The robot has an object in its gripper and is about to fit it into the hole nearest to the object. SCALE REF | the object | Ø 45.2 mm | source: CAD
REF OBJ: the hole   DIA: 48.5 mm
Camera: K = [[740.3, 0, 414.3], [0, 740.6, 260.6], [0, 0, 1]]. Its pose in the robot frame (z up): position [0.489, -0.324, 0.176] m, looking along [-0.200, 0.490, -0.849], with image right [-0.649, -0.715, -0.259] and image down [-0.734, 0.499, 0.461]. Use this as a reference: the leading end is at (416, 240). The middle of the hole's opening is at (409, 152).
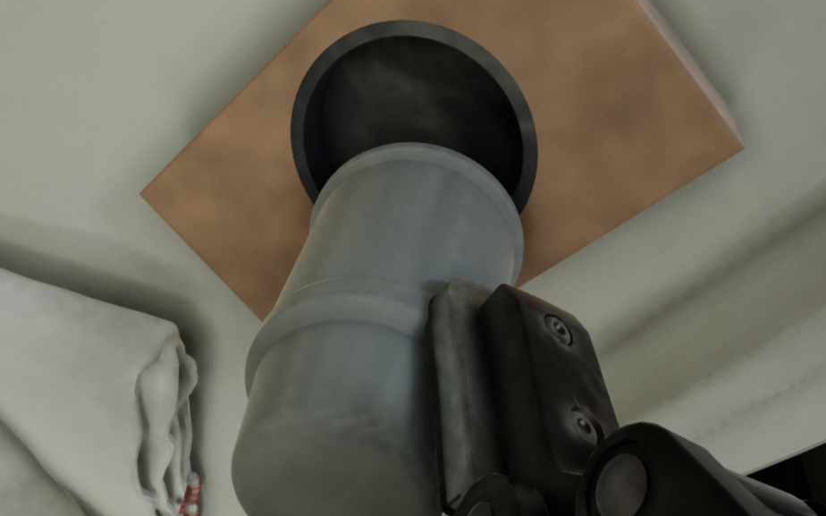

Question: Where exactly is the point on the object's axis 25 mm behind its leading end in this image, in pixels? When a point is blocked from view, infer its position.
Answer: (395, 306)
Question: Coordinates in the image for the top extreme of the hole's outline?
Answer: (408, 35)
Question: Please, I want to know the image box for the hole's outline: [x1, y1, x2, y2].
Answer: [303, 36, 522, 253]
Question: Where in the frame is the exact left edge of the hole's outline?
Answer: (303, 142)
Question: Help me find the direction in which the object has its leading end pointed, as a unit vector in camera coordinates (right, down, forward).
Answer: [0.15, -0.51, 0.85]
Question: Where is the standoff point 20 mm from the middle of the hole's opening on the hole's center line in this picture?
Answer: (381, 187)
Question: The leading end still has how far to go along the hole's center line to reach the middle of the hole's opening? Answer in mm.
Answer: 8.9 mm
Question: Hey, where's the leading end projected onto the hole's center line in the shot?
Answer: (397, 166)
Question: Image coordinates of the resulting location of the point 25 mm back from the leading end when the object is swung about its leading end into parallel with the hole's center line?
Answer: (381, 300)
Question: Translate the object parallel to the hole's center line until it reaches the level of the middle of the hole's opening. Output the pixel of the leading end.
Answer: (426, 223)
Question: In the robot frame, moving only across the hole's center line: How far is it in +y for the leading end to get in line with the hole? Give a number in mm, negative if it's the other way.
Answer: -8.0
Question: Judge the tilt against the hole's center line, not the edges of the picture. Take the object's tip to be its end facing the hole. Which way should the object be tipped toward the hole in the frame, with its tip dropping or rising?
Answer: dropping
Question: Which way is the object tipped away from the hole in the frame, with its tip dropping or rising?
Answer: rising
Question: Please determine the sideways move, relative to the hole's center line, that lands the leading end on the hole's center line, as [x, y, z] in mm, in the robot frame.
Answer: [14.7, -8.0, 0.0]
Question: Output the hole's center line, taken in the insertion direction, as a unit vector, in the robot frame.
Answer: [0.00, 0.00, -1.00]
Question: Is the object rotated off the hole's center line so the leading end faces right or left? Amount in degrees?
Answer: left, 6.2°
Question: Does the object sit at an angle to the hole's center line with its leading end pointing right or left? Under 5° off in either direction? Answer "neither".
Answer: left
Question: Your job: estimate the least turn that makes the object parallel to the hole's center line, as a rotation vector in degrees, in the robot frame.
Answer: [-3, 6, 0]
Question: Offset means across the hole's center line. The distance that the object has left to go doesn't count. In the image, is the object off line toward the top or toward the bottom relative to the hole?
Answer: Toward the bottom
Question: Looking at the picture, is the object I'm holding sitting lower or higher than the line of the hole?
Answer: lower
